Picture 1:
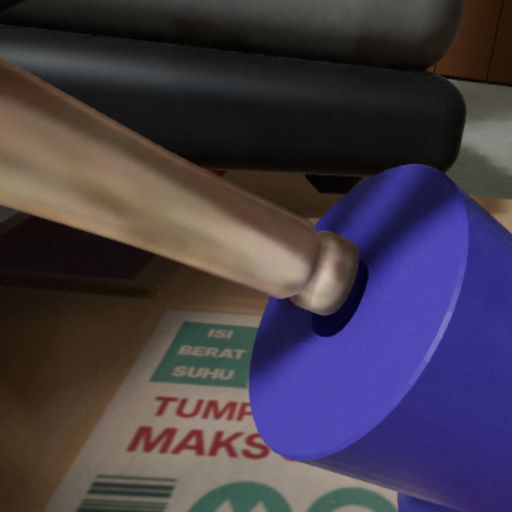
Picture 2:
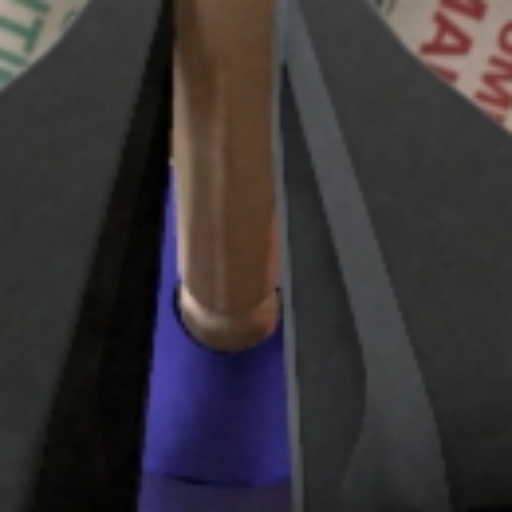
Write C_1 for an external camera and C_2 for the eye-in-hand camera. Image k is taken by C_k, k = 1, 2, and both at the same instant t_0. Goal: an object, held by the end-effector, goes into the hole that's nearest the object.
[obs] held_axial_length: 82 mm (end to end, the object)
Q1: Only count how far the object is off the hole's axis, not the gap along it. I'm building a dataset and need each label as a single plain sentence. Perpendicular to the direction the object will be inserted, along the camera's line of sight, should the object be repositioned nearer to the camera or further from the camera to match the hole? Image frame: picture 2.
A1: It should be repositioned further from the camera.
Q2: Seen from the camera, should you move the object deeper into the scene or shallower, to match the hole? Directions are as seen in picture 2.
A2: Deeper
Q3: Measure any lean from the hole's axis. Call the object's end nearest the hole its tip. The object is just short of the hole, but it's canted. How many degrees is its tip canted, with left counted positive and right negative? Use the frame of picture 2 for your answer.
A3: -7°
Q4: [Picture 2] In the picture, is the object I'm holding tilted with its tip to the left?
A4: No
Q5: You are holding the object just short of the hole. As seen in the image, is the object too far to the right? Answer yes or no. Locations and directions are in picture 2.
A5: Yes
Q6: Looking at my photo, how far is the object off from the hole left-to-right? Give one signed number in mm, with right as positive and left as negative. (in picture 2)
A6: +1 mm
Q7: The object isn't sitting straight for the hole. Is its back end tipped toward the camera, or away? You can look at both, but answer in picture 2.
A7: Away
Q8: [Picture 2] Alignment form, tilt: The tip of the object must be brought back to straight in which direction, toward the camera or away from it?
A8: The tip must be brought back 4° away from the camera.
